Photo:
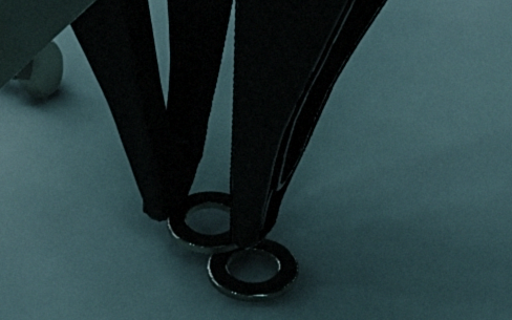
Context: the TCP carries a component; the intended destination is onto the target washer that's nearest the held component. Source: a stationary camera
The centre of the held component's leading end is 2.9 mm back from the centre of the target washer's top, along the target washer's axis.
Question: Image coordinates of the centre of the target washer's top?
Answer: (252, 264)

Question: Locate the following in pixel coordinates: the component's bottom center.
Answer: (210, 224)

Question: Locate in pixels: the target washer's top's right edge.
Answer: (299, 265)

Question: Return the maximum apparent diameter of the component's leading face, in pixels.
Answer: 88 px

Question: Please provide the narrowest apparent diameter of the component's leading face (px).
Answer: 57 px

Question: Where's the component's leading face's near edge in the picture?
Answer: (209, 254)

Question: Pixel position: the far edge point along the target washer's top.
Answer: (252, 235)

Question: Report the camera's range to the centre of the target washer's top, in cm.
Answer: 15.0 cm

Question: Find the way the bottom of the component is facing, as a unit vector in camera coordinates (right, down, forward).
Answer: [0.04, 0.71, 0.71]

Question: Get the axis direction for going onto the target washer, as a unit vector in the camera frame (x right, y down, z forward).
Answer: [0.06, 0.75, 0.66]

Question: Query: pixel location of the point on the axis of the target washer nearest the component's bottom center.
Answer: (253, 254)

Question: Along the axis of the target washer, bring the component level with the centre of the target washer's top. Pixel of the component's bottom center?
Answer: (210, 234)

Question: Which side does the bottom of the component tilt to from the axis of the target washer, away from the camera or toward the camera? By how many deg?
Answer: Away, 3°

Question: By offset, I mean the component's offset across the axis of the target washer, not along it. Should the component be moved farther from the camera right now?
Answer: No

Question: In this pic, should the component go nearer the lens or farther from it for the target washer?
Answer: Nearer

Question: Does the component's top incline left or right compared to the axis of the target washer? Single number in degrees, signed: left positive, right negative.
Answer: -1

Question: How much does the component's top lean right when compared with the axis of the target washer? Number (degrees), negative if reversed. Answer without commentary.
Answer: 1

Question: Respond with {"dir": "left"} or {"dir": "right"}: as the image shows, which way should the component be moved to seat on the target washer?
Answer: {"dir": "right"}

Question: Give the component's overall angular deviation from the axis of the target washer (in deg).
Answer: 3°
